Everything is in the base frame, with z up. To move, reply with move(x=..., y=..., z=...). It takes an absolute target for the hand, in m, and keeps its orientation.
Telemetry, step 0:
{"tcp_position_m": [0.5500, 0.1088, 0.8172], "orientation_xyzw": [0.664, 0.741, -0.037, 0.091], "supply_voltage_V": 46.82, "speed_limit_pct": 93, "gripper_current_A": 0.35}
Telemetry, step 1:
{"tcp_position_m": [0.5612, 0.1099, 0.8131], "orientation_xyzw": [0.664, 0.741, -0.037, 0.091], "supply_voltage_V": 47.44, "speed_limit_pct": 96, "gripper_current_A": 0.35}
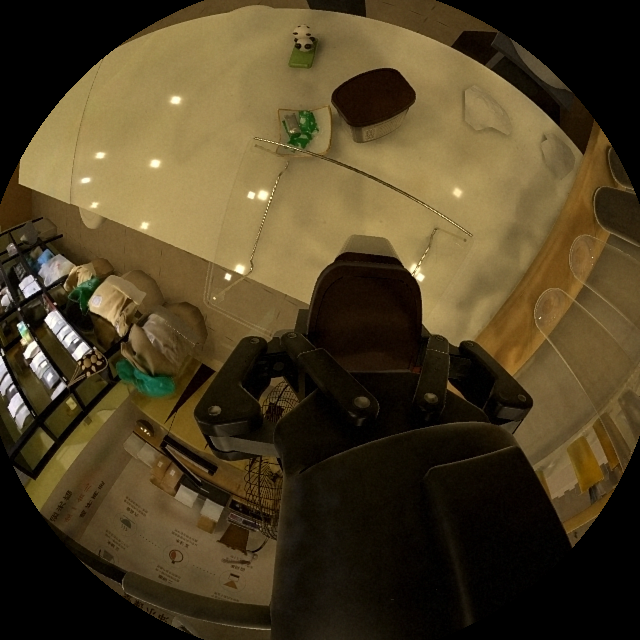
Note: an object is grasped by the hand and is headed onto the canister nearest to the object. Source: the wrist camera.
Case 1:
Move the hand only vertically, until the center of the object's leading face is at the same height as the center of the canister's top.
move(x=0.5612, y=0.1099, z=0.7698)
